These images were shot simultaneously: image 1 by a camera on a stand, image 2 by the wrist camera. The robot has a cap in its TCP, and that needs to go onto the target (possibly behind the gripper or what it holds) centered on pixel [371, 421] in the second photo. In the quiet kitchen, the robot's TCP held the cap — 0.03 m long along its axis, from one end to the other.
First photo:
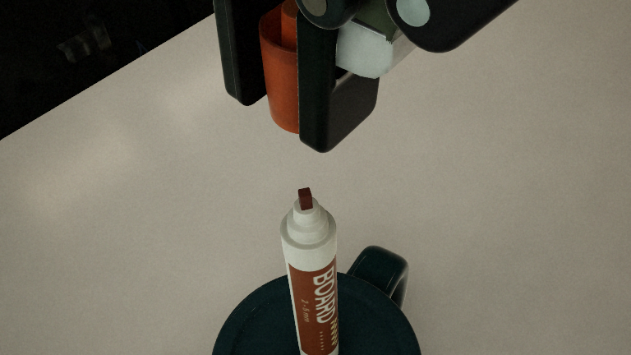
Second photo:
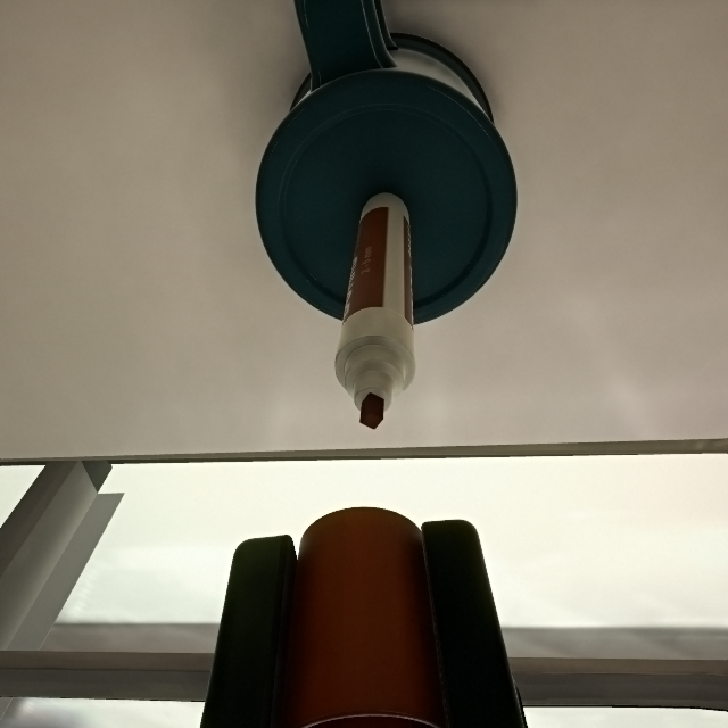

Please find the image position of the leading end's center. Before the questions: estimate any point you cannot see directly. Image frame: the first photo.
[305, 108]
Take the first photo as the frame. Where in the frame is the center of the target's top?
[304, 192]
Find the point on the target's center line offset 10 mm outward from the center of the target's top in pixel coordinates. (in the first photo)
[302, 169]
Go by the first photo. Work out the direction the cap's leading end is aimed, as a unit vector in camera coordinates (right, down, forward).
[0.00, 0.61, 0.79]
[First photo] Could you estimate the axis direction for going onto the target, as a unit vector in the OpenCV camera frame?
[0.04, 0.66, 0.75]
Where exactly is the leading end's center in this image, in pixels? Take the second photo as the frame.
[362, 546]
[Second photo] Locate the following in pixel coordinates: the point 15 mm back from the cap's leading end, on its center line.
[365, 650]
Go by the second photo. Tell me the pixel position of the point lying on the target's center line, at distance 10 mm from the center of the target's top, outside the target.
[369, 458]
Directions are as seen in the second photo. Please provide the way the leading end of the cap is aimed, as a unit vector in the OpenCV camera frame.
[-0.02, -0.59, 0.81]
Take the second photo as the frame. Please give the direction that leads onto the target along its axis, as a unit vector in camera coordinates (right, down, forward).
[0.06, -0.58, 0.82]
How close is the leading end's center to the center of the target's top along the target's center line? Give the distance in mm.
30.5 mm
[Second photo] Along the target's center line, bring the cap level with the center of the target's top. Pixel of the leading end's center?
[371, 410]
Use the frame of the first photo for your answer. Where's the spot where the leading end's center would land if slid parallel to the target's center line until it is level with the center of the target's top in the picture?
[311, 187]
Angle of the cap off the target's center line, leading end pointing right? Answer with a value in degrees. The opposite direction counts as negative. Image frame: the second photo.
-5
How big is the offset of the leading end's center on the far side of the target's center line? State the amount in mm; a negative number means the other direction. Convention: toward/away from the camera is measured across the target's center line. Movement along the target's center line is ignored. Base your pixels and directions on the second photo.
-2.7
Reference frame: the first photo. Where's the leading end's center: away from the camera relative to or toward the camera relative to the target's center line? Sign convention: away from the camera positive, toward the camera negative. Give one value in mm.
1.7
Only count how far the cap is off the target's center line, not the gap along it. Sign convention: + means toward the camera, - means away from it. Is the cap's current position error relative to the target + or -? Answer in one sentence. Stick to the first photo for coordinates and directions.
The error is -.
